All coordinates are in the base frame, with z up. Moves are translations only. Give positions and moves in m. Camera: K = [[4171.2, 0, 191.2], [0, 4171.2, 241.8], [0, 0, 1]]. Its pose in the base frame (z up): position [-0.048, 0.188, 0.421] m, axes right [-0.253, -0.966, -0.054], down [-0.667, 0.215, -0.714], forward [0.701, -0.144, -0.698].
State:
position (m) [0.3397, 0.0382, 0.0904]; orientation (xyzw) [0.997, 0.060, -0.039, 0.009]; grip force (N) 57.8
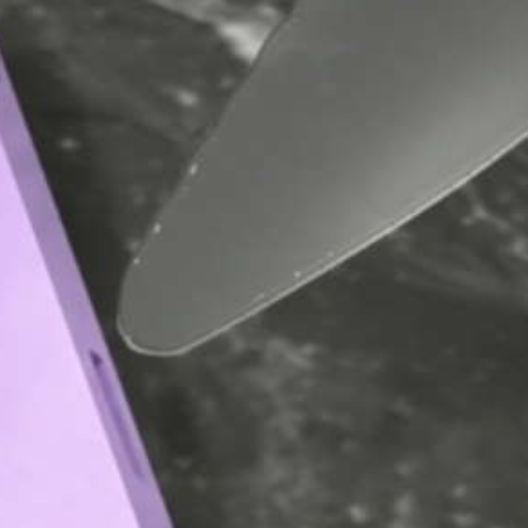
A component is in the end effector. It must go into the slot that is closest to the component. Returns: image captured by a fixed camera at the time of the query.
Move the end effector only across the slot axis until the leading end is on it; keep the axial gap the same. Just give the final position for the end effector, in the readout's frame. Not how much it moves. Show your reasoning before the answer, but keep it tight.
Now at [0.3397, 0.0382, 0.0904]
Move by [-0.0074, -0.0021, -0.0032]
x: 0.3397 - 0.0074 = 0.3323
y: 0.0382 - 0.0021 = 0.0361
z: 0.0904 - 0.0032 = 0.0872
Final answer: [0.3323, 0.0361, 0.0872]
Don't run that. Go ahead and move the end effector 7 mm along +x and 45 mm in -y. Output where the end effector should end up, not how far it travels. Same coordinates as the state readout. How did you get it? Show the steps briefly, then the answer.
Now at [0.3397, 0.0382, 0.0904]
Move by [0.0070, -0.0450, 0.0000]
x: 0.3397 + 0.0070 = 0.3467
y: 0.0382 - 0.0450 = -0.0068
z: 0.0904 + 0.0000 = 0.0904
Final answer: [0.3467, -0.0068, 0.0904]
